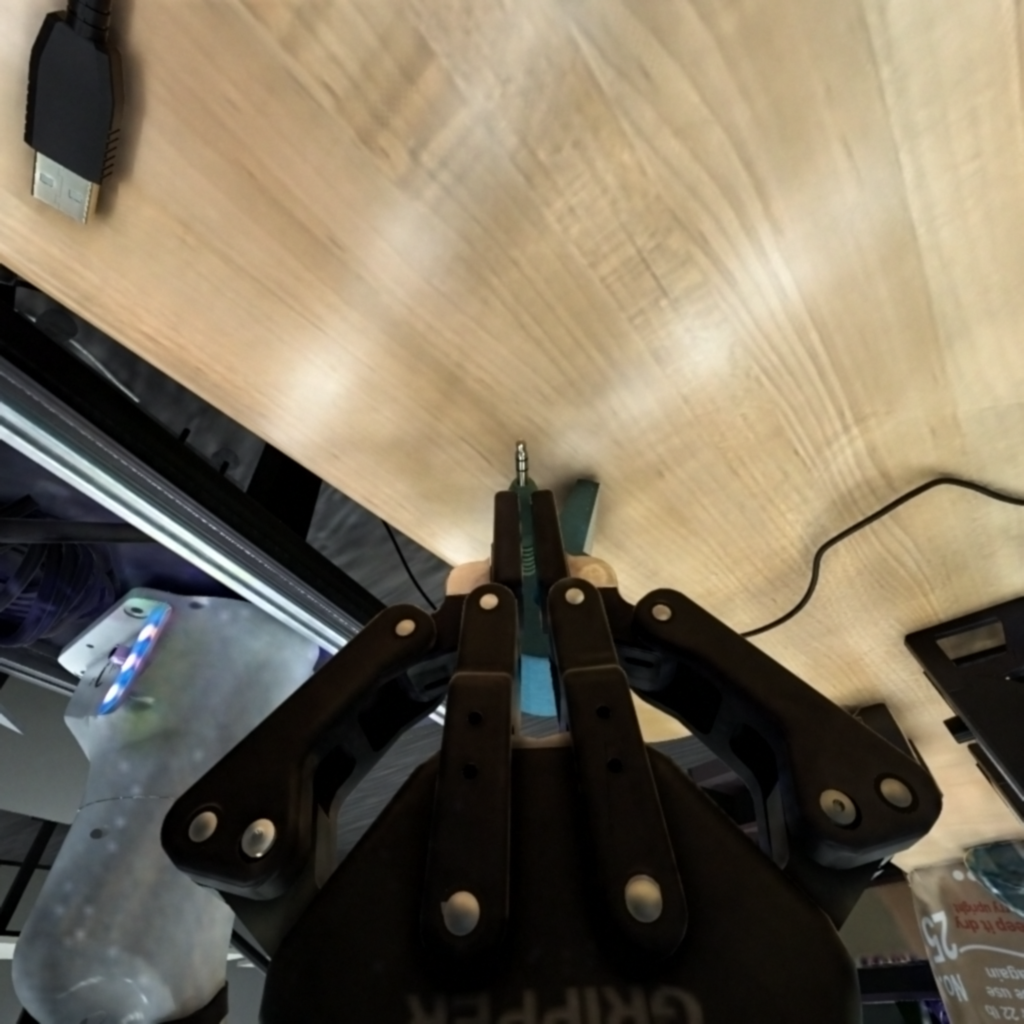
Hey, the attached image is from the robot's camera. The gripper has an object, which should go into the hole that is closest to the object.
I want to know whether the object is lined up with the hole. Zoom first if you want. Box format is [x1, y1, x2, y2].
[470, 500, 600, 630]
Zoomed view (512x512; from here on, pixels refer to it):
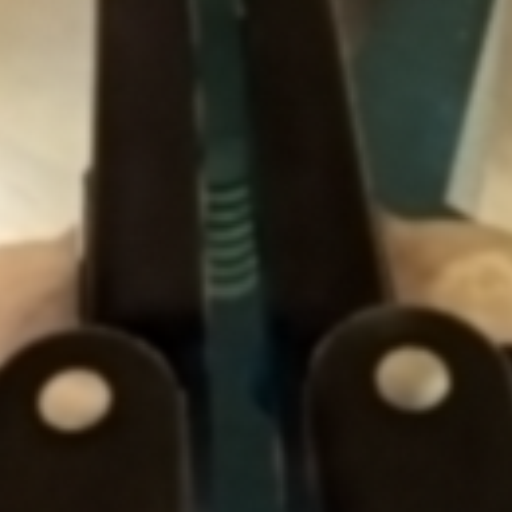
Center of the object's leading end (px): (224, 272)
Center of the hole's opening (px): (302, 375)
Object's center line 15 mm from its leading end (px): (218, 144)
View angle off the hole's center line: 35°
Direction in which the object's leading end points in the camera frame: [0.05, 0.75, 0.66]
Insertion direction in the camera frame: [0.04, 0.69, 0.73]
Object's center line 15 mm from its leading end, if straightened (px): (221, 156)
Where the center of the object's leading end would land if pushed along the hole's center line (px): (226, 333)
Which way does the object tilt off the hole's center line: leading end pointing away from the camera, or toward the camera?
Toward
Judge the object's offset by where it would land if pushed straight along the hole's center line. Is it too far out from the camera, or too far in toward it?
Too far out from the camera, 4.4 mm.
